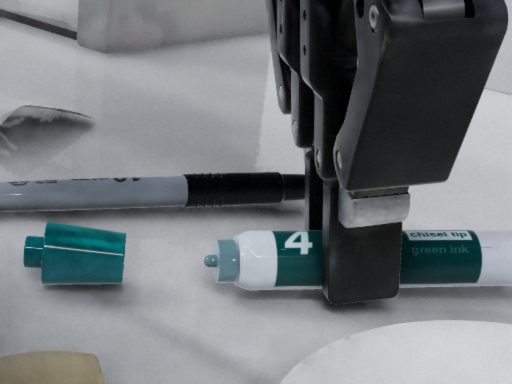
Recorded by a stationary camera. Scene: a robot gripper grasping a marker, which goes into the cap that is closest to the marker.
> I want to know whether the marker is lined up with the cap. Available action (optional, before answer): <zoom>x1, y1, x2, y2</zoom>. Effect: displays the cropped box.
<zoom>100, 104, 380, 384</zoom>
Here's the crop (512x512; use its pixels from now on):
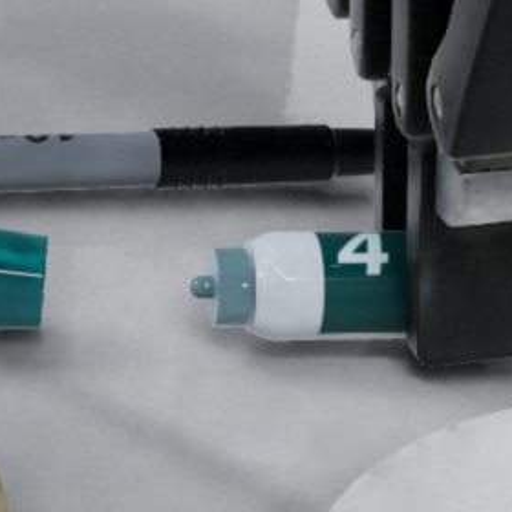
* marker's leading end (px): [189, 287]
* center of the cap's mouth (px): [44, 282]
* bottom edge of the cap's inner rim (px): [40, 324]
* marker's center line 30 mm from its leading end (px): [372, 285]
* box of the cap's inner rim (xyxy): [40, 240, 47, 324]
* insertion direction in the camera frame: [-0.99, -0.08, -0.12]
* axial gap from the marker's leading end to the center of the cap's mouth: 23.0 mm
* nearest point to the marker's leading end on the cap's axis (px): [188, 292]
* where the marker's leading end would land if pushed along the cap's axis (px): [44, 277]
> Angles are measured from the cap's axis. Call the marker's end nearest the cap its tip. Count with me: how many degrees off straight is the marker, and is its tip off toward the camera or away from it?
4.7 degrees, toward the camera.
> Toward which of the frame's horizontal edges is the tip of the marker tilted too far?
Toward the bottom edge
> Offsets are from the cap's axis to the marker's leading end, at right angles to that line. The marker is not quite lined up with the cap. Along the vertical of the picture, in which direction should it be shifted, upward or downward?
Downward
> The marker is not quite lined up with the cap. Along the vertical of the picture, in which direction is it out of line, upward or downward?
Upward
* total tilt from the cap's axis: 6.6°
